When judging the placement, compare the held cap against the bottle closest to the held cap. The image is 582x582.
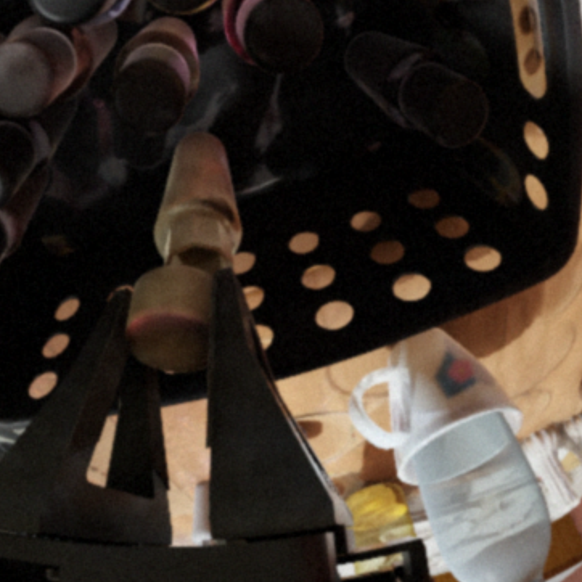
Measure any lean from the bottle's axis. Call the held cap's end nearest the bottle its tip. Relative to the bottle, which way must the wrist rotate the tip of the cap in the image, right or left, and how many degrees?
Left, 4 degrees
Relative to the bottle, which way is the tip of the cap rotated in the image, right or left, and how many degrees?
Right, 4 degrees
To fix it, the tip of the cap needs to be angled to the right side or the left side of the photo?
It needs to be angled to the left side.
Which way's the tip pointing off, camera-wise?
Toward the camera.
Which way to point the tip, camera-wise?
Away from the camera.
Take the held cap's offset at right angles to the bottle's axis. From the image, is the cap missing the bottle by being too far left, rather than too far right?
Yes
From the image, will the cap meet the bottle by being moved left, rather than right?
No
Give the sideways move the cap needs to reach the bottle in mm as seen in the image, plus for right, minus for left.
+5.5 mm
